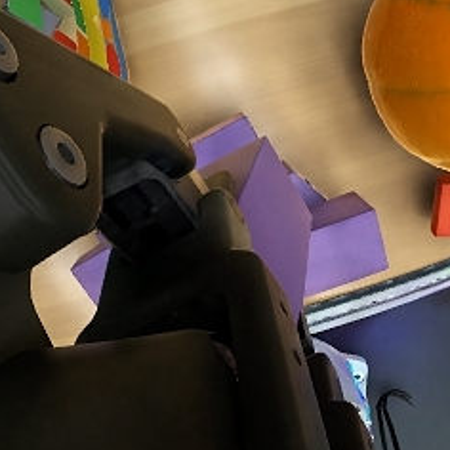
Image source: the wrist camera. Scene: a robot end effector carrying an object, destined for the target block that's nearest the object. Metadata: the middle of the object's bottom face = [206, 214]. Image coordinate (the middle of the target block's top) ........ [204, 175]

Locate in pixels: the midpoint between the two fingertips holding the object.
[233, 243]
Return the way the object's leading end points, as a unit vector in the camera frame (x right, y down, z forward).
[0.25, -0.43, 0.87]
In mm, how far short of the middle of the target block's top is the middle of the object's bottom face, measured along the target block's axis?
Can't tell exactly when looking along the axis: roughly 61 to 87 mm. A look from the side would help.
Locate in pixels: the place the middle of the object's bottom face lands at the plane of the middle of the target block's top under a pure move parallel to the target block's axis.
[208, 172]
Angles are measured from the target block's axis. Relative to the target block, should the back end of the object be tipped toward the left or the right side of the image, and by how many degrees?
Toward the right side, 14 degrees
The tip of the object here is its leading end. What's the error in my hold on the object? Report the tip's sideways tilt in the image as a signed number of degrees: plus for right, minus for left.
14°
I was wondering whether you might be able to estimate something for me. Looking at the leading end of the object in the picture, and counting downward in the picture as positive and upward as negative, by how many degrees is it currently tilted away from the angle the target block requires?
-11°
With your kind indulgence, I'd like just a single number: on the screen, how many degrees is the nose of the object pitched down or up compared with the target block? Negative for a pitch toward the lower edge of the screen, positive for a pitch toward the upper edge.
+11°
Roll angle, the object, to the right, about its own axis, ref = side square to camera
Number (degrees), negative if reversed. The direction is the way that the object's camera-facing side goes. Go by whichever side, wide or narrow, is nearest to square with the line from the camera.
33
